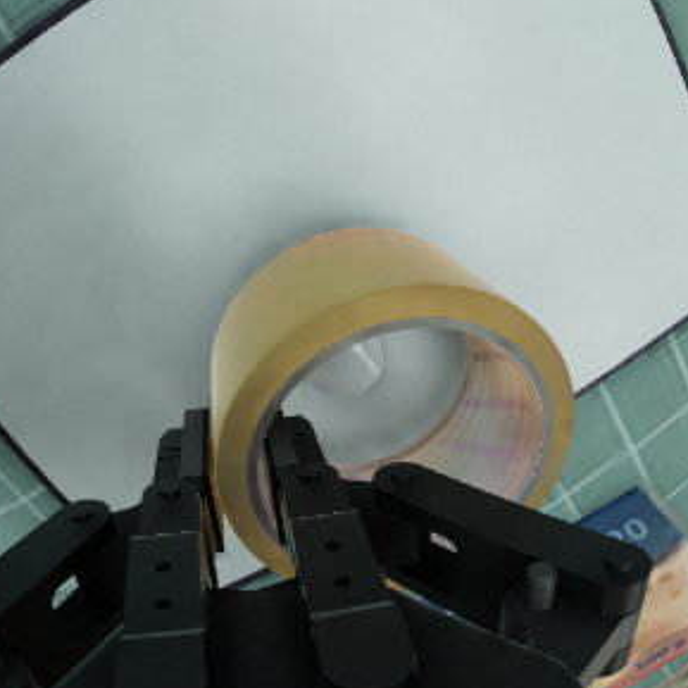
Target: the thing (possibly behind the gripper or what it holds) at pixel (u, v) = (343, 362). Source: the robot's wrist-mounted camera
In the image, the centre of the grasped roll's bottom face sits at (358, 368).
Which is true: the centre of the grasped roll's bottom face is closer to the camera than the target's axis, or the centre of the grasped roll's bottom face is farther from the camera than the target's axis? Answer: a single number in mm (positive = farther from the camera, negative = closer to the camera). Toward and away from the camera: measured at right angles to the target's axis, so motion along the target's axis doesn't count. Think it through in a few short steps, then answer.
Leading end at (358, 368), target at (343, 362)
Gap along the axis ≈ 8.1 mm
Pushed straight on, it lands at (355, 358)
Its miss has a component of 1.2 px closer to the camera
Scale that way ≈ 2.65 px/mm
Offset = 1.2 / 2.65 = 0.5 mm
=> -0.5
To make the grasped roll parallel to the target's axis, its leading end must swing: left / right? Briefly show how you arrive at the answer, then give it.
Leading end at (358, 368)
50 mm back along its center line: (402, 452)
If it were straight, that would be at (384, 453)
The difference has a component of 17.5 px right
At about 3.92 px/mm, that's 17.5 / 3.92 = 4.5 mm
Its back end leans asin(4.5 / 50) = 5° that way, so its leading end points left
=> right
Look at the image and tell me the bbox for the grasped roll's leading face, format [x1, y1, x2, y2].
[212, 227, 493, 486]
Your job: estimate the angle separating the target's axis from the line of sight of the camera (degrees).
26
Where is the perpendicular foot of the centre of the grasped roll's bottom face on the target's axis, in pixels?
(346, 373)
